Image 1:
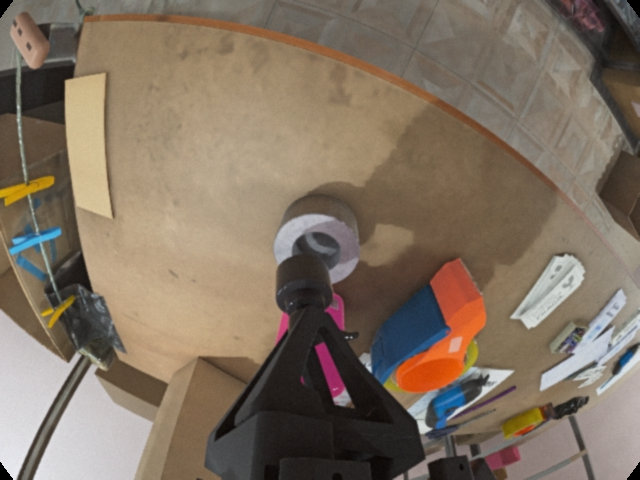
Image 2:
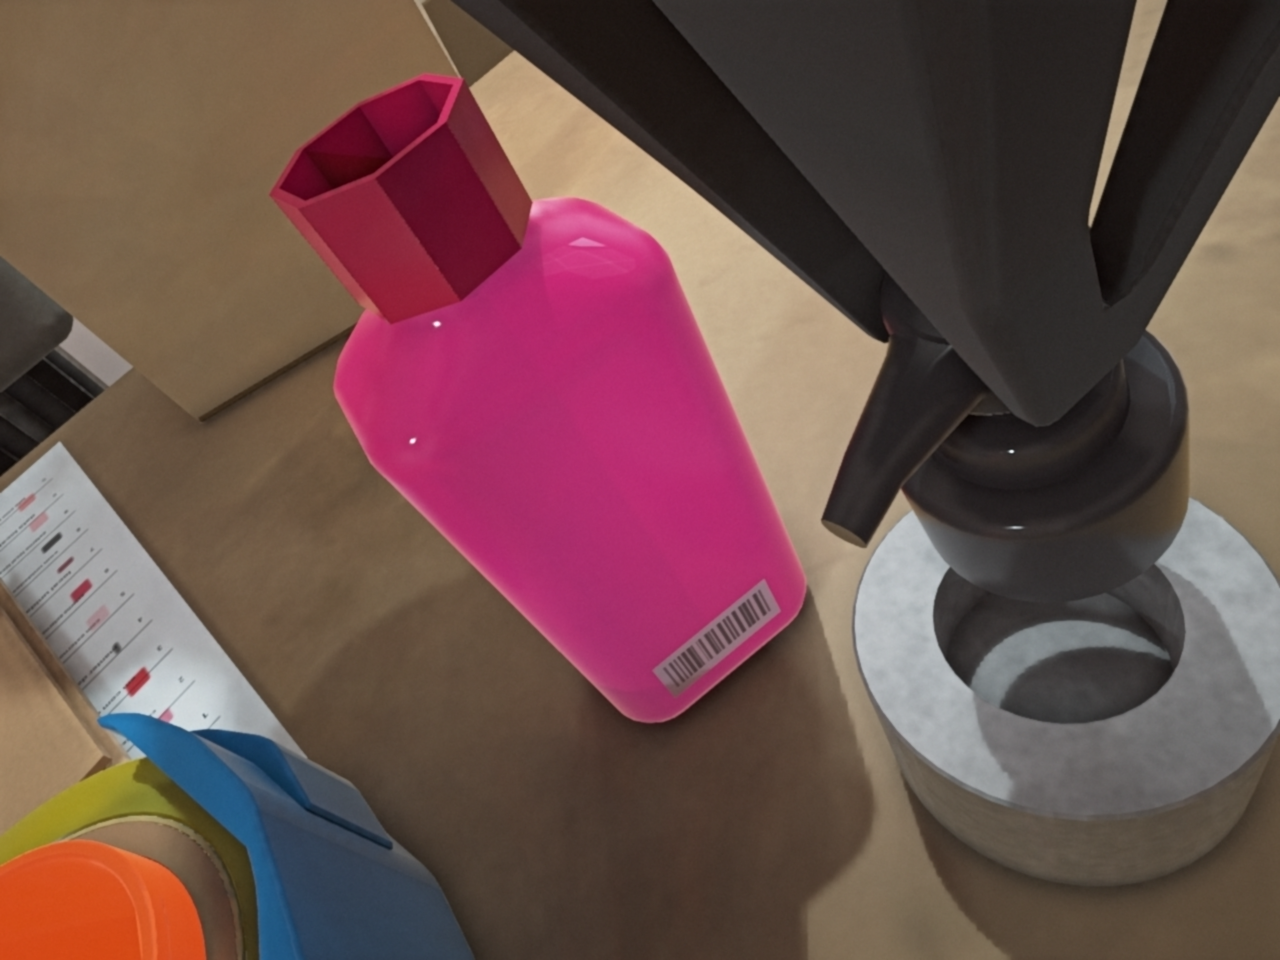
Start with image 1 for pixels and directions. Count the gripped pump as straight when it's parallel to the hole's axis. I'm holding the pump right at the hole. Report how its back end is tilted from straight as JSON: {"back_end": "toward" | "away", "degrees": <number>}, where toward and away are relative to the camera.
{"back_end": "away", "degrees": 3}
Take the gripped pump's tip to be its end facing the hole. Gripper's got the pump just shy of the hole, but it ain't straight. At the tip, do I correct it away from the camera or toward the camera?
Away
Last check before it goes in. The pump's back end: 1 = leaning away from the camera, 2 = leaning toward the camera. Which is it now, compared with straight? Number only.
1
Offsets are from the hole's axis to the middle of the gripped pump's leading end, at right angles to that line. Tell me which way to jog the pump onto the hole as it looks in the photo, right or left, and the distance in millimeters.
Right, 7 millimeters
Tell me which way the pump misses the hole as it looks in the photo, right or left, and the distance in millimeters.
Left, 7 millimeters
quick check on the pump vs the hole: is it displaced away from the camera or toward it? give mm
away from the camera, 2 mm
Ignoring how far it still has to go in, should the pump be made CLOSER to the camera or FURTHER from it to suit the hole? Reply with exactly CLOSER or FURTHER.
CLOSER
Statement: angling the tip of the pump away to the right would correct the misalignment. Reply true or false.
true
